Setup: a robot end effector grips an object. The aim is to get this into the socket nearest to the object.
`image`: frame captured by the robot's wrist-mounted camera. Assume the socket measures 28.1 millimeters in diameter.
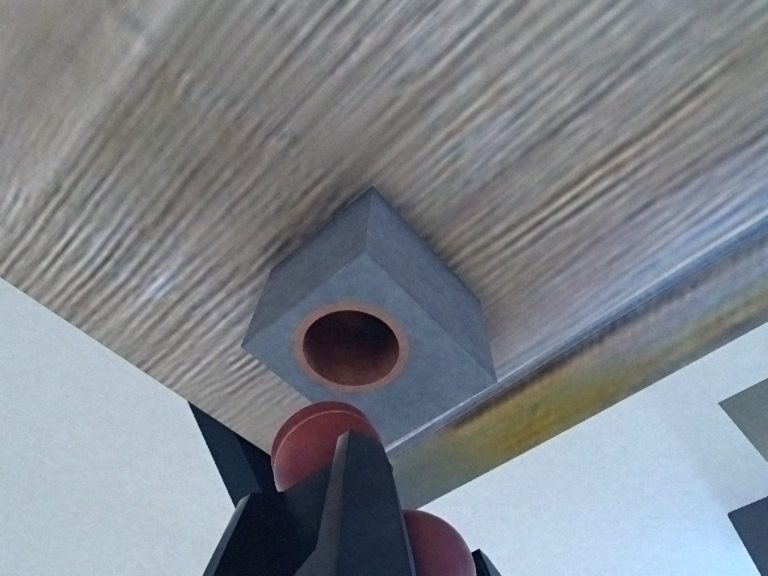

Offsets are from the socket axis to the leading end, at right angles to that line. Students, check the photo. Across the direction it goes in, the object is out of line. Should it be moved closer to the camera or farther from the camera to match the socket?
Closer

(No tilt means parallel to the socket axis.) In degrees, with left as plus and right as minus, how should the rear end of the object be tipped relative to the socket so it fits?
+18°

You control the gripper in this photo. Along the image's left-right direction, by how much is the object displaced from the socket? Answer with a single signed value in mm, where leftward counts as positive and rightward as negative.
+3.5 mm

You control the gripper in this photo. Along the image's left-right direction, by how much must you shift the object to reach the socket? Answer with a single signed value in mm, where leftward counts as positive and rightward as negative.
-3.5 mm

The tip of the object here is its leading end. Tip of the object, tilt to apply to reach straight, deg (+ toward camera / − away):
21°
